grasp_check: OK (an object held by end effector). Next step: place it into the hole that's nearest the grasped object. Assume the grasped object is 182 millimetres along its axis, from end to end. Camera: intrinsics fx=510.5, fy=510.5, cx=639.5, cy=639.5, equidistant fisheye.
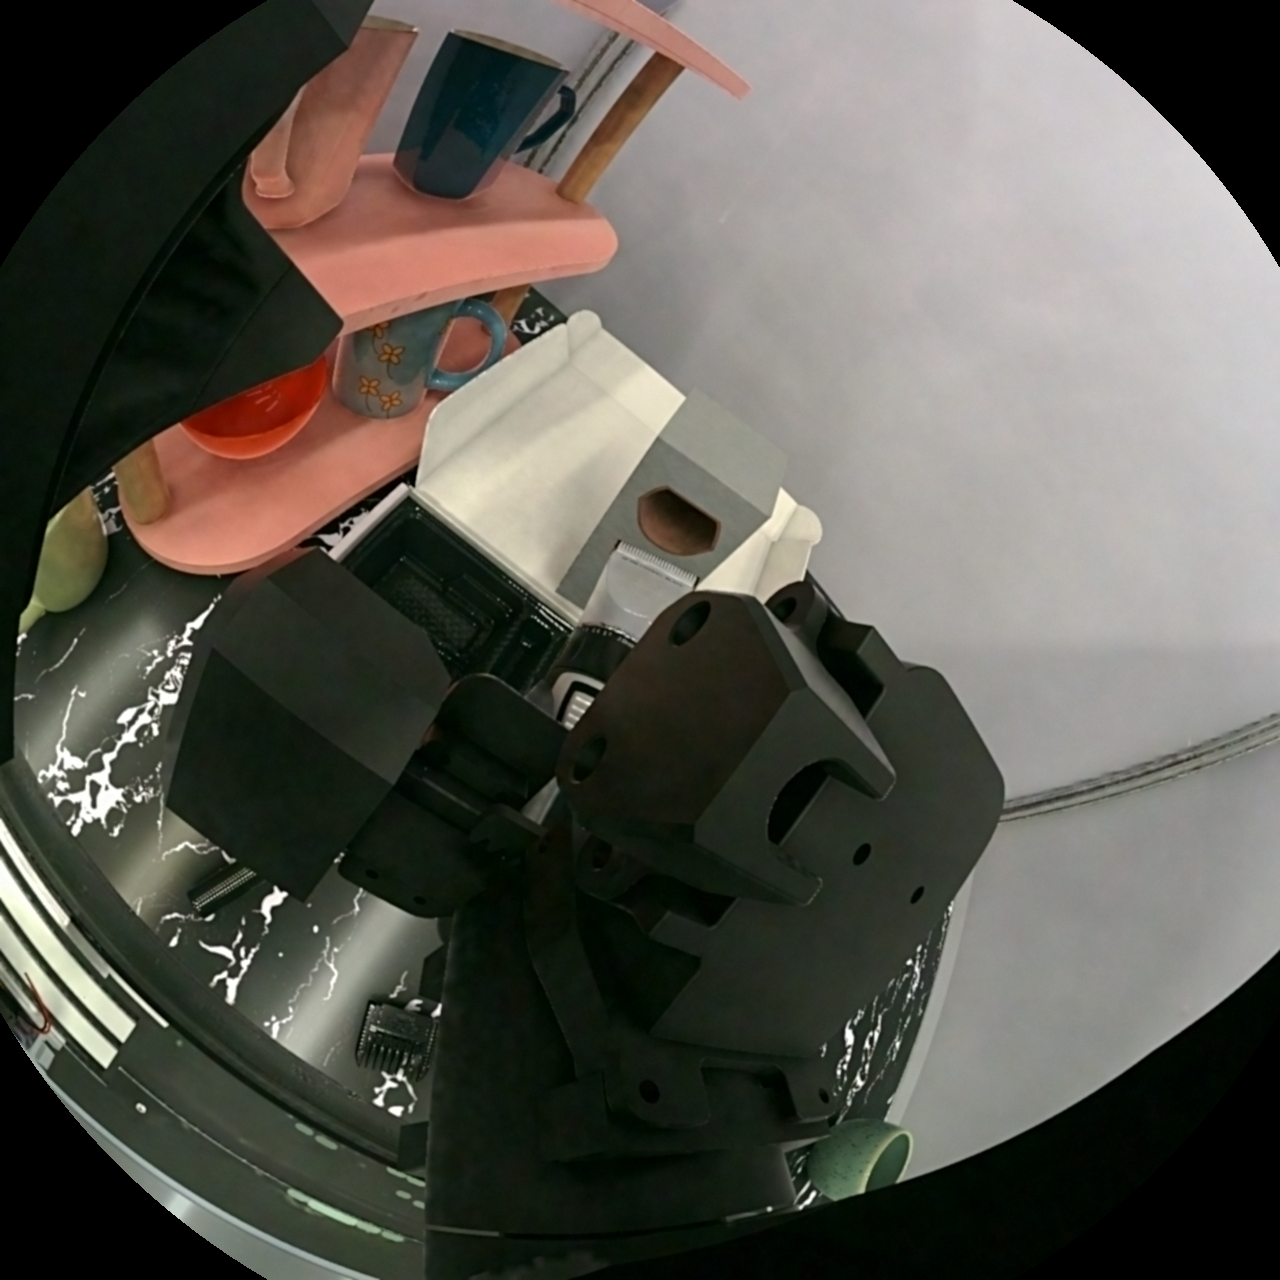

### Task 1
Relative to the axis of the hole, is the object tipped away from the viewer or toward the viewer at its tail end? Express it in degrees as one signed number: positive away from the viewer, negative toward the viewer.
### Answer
3

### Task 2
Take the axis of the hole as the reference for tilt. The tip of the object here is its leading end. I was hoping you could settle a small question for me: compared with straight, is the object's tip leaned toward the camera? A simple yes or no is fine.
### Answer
Yes

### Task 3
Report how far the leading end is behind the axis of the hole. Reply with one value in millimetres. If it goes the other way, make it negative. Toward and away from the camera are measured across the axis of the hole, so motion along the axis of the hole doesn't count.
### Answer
-5

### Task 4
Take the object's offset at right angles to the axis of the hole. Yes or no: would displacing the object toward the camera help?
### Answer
No

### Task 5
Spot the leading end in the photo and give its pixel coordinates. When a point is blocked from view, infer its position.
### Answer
(659, 557)

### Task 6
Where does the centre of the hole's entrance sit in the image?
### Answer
(676, 523)

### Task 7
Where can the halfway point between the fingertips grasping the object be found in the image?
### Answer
(572, 719)

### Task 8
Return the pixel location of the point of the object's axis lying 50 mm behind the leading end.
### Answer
(618, 640)

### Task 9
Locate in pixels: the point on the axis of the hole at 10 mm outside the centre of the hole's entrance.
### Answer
(670, 535)

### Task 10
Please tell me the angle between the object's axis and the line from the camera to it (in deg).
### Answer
49 degrees

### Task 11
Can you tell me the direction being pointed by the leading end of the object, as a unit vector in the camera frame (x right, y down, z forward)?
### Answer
[0.36, -0.77, 0.53]

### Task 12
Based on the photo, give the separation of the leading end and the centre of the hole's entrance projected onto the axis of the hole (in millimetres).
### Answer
32 mm

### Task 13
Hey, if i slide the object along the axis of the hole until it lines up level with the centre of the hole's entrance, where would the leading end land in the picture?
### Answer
(680, 518)
